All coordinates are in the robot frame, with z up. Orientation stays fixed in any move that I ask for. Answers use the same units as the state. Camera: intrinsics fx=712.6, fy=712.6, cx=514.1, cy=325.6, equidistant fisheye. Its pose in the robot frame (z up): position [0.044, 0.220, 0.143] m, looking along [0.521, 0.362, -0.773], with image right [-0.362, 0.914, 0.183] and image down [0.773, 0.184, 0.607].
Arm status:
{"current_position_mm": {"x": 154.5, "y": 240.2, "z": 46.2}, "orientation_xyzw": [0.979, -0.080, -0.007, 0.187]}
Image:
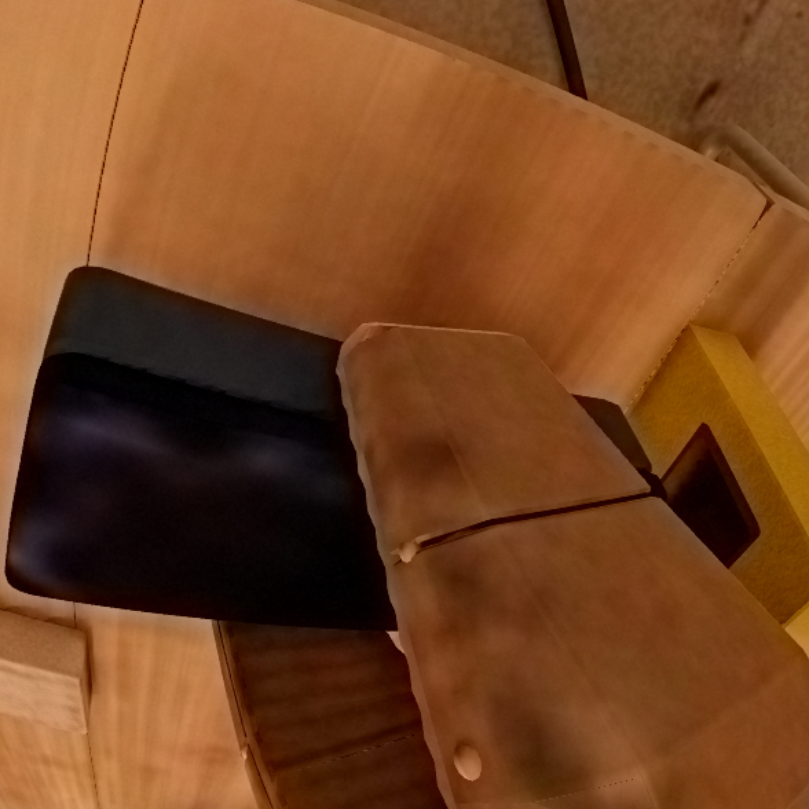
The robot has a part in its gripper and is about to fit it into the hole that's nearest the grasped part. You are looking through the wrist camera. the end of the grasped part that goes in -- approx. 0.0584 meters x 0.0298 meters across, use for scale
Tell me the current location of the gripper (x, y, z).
{"x": 154.5, "y": 240.2, "z": 46.2}
